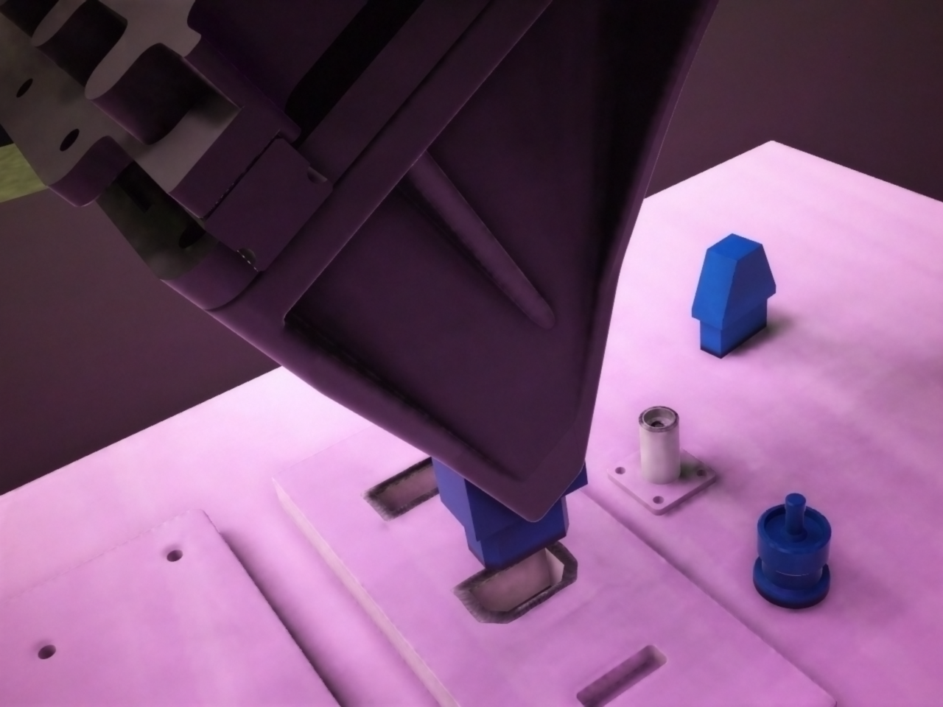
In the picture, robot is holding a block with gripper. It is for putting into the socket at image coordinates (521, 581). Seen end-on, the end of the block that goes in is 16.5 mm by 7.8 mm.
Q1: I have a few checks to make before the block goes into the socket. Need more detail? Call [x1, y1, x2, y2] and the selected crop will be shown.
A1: [430, 417, 720, 707]
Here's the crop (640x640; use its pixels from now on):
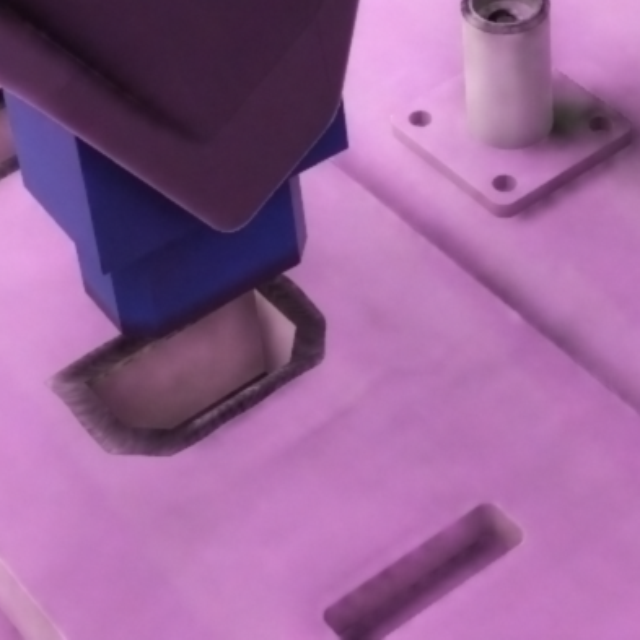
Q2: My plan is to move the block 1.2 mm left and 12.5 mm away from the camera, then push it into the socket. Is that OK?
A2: Not yet. Roll the block 4° counterclockwise, as seen from its top. Then make that move, and slide it straight in.
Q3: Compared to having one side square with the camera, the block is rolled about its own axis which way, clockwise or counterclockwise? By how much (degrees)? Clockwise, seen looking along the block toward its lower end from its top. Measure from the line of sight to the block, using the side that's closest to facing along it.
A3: Counterclockwise, 25°
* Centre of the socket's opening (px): (202, 362)
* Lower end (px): (203, 271)
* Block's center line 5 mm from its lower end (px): (195, 223)
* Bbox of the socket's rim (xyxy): [87, 288, 295, 429]
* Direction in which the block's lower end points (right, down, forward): [0.15, 0.82, 0.56]
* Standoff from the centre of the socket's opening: 23.4 mm
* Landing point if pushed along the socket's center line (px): (233, 474)
